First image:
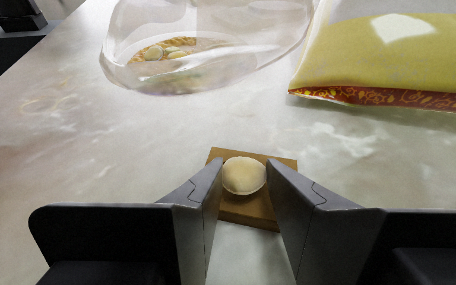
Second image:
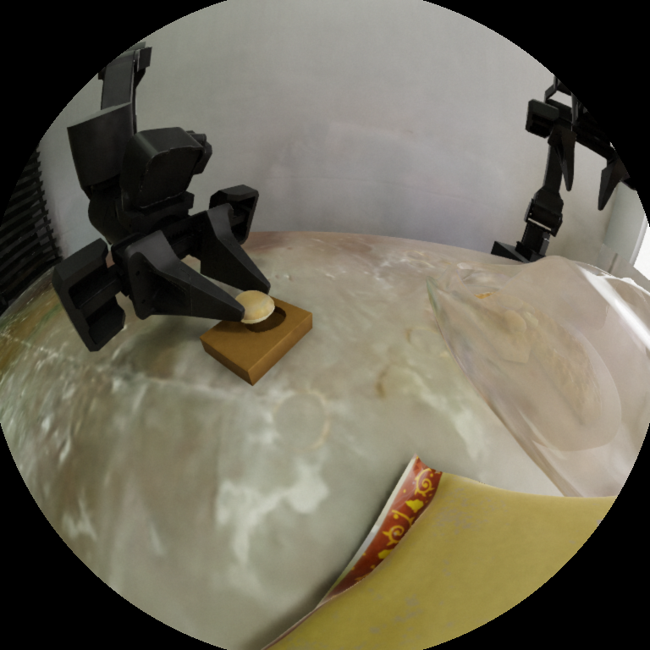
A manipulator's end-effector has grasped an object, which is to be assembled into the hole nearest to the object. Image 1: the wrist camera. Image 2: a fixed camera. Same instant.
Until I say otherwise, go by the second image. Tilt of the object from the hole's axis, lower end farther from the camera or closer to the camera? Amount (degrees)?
Farther, 5°
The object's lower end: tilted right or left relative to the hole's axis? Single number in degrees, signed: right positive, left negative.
-6
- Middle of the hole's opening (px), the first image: (235, 178)
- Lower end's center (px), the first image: (243, 179)
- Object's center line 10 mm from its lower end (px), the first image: (243, 167)
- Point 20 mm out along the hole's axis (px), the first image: (236, 158)
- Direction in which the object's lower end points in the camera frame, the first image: [-0.01, 0.80, 0.60]
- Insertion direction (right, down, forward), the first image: [-0.01, 0.71, 0.70]
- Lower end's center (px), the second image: (253, 311)
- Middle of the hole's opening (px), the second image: (263, 316)
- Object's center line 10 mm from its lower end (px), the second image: (252, 299)
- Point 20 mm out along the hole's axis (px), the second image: (259, 292)
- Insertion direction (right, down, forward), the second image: [-0.04, 0.76, 0.64]
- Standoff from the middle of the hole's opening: 6.5 mm
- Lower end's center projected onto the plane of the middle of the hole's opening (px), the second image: (254, 318)
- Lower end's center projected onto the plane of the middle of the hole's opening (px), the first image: (242, 184)
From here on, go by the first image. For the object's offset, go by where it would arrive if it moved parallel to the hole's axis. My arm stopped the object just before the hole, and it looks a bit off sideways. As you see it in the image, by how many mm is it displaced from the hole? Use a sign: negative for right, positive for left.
-4.7 mm
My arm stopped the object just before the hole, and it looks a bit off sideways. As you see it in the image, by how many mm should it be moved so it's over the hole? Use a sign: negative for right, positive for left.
+4.7 mm
